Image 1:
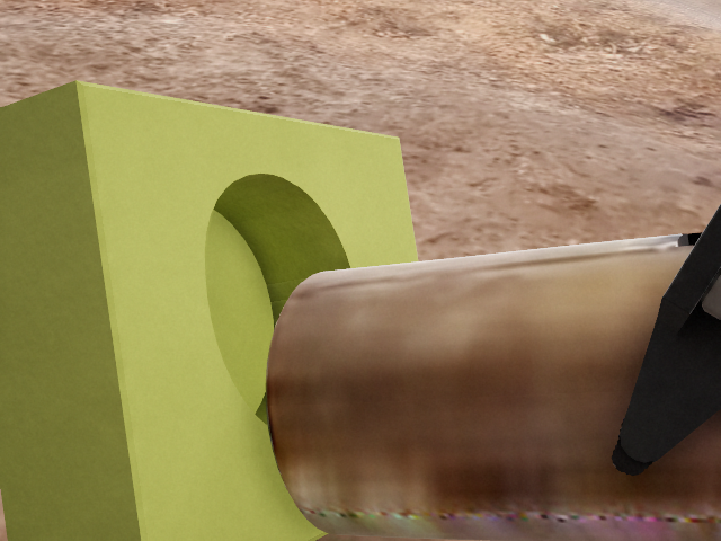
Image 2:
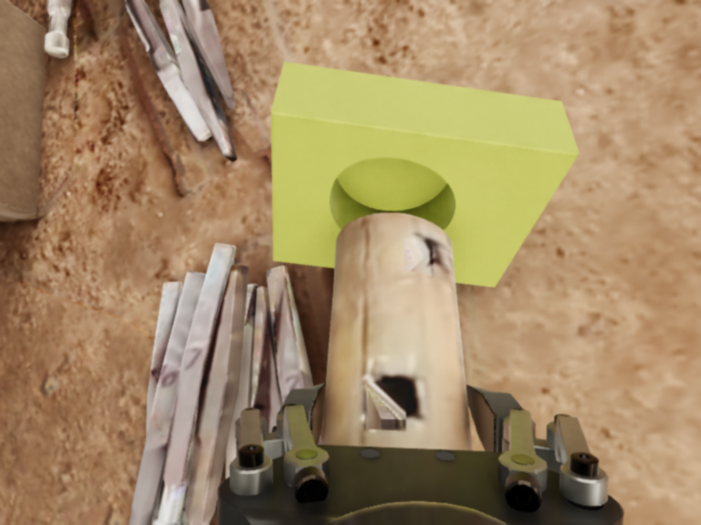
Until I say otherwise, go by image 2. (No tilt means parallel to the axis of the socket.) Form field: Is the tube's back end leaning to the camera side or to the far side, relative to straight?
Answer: The back end leans 4° to the far side.
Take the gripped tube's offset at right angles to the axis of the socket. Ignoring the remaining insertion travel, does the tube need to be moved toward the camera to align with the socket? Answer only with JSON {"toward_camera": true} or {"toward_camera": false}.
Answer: {"toward_camera": true}
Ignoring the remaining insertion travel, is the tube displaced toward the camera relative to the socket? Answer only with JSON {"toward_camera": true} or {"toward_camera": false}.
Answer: {"toward_camera": false}
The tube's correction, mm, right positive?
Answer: -1.4 mm
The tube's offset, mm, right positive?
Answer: 1.4 mm
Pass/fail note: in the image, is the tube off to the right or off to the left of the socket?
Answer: Off to the right
